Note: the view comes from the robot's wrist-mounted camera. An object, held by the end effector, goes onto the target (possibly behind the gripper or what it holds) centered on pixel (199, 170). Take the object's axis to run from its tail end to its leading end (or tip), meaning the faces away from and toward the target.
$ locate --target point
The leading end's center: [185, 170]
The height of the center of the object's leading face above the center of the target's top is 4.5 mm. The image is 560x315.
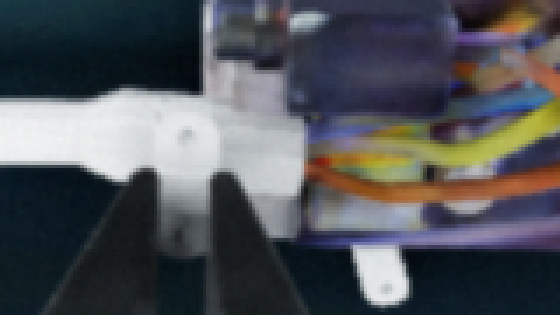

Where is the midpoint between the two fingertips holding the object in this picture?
[184, 208]
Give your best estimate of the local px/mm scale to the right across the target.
7.6
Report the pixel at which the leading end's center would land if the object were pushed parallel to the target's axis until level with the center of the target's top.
[186, 147]
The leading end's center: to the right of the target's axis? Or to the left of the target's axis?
left
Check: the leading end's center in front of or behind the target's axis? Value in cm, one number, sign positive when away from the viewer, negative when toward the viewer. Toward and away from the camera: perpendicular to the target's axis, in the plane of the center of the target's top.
-0.35
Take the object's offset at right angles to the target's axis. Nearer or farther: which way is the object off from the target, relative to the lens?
Nearer
